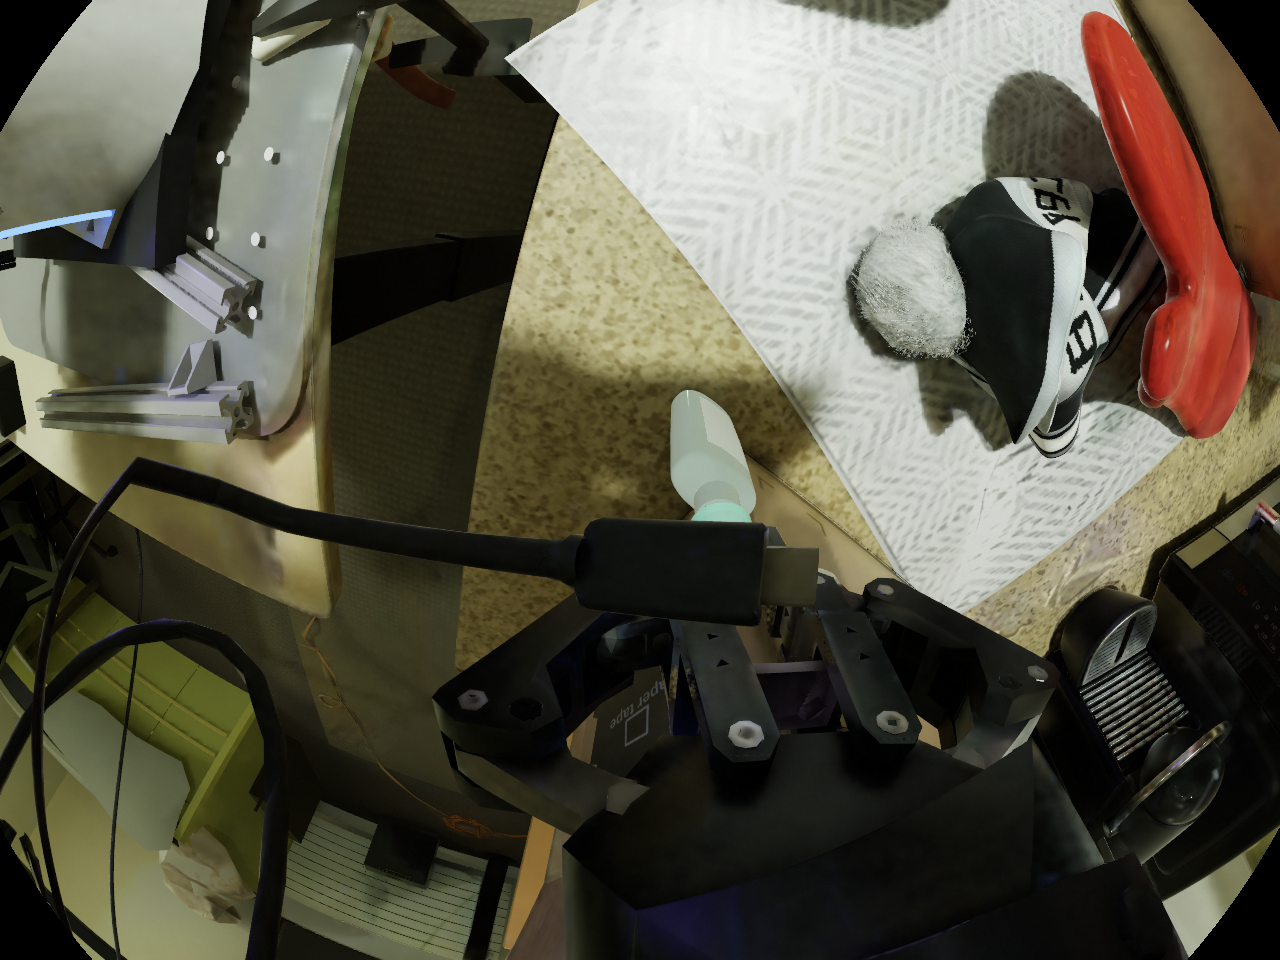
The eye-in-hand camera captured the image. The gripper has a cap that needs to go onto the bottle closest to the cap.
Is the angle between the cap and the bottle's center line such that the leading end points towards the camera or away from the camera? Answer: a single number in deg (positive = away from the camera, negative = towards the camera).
-9
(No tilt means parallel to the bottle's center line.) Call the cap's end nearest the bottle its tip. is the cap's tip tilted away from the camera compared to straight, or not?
no
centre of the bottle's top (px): (719, 519)
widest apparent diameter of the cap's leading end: 62 px
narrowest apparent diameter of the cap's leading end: 45 px
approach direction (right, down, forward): [0.05, -0.48, 0.88]
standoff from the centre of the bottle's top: 4 mm
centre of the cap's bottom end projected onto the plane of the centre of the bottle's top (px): (719, 519)
